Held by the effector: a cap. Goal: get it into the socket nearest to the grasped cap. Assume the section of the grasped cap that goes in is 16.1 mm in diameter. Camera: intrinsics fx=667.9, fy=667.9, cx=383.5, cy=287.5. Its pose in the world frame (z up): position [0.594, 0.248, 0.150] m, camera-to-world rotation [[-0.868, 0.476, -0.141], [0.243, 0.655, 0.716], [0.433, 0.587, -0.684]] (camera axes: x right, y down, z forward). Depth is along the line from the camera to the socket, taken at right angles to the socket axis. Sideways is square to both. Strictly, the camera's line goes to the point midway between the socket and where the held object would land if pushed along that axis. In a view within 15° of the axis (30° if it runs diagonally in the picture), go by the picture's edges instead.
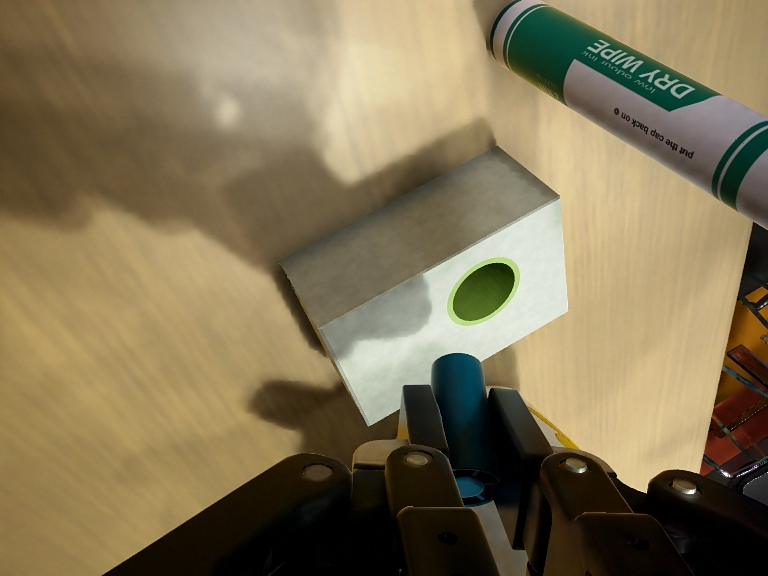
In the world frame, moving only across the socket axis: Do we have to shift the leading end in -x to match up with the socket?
yes

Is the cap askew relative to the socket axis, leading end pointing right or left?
right

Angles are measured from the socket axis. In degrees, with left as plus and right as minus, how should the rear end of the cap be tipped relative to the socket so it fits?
-25°

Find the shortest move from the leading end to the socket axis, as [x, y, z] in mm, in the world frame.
[-19.7, -1.3, 0.0]

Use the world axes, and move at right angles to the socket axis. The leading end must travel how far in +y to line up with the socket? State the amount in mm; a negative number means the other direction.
-1.3

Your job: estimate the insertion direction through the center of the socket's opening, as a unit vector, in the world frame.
[0.00, 0.00, -1.00]

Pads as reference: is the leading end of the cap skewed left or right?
right

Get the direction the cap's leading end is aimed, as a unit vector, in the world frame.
[-0.46, 0.06, -0.89]
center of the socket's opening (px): x=484, y=292
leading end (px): x=456, y=368
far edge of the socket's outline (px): x=496, y=309
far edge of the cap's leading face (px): x=467, y=382
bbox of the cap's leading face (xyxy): [430, 351, 482, 384]
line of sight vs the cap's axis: 51°
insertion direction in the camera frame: [-0.43, -0.59, 0.68]
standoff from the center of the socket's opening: 17.1 mm
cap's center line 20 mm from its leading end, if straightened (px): x=497, y=422
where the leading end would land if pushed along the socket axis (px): x=426, y=328
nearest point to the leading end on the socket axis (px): x=517, y=330
